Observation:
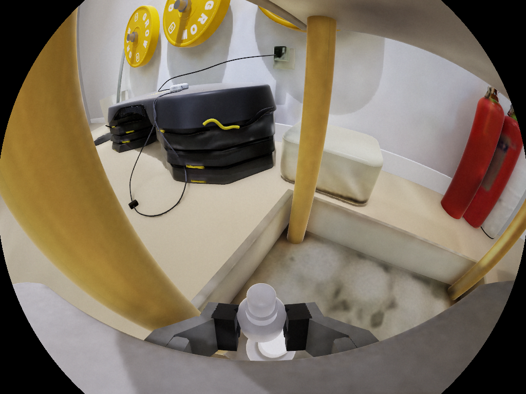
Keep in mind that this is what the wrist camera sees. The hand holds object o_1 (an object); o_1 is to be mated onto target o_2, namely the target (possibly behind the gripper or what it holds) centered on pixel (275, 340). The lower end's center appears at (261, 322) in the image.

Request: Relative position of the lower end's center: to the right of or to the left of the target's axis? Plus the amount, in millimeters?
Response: 6.9 mm left
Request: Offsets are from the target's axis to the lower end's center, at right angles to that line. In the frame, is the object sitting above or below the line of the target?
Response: Above
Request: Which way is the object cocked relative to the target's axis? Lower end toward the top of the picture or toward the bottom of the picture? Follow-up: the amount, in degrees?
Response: 6° down
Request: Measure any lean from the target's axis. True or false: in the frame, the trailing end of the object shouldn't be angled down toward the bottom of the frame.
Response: False
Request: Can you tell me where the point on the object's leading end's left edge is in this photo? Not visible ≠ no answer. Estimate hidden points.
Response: (240, 322)
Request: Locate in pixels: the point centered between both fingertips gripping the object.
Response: (261, 315)
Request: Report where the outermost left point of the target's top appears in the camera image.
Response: (259, 340)
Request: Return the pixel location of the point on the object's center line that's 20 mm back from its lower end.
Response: (261, 308)
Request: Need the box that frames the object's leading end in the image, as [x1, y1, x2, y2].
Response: [240, 304, 283, 342]
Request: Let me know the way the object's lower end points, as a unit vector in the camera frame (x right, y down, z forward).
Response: [0.00, 0.84, 0.54]
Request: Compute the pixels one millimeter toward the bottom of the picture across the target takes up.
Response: 1.8
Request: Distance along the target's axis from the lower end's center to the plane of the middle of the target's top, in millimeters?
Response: Hard to tell when looking along the axis: probably 0 to 11 mm. A side view would help.
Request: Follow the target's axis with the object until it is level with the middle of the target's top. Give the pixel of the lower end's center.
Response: (261, 323)
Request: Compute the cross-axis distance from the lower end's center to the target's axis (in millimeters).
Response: 11.7
